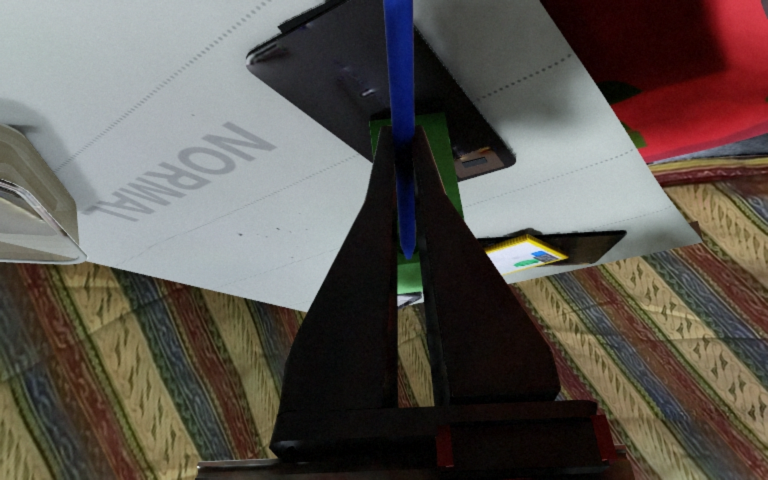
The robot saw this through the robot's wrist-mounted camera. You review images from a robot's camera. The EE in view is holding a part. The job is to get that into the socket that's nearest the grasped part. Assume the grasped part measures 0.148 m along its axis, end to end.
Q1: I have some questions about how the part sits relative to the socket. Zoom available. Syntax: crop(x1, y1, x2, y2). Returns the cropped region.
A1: crop(350, 190, 470, 310)
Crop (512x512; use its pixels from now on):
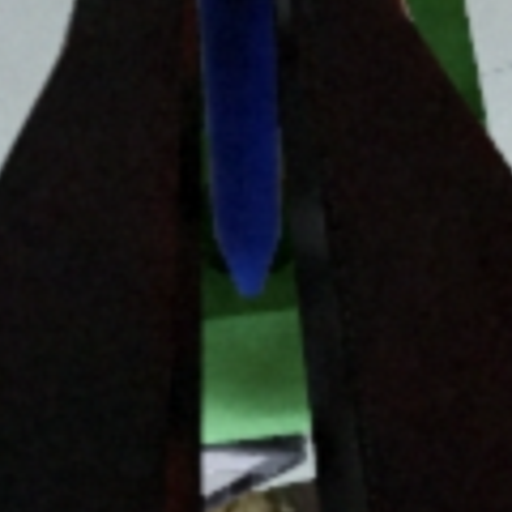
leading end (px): (250, 291)
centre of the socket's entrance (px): (247, 222)
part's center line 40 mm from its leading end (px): (241, 60)
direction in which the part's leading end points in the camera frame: [0.06, 0.49, 0.87]
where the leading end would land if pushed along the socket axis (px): (250, 303)
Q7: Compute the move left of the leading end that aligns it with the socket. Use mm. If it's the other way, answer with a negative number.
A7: 0
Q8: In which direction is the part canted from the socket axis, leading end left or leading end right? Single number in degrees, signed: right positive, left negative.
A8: 1
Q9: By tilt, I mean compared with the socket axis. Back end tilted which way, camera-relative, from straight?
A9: Away from the camera.
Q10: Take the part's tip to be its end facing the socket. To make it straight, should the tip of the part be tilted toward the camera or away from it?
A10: The tip should be tilted 8° away from the camera.
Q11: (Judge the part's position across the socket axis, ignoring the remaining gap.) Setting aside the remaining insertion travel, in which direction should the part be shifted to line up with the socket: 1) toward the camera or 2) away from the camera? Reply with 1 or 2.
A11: 2
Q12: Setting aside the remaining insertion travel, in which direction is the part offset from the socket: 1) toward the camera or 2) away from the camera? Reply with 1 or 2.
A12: 1
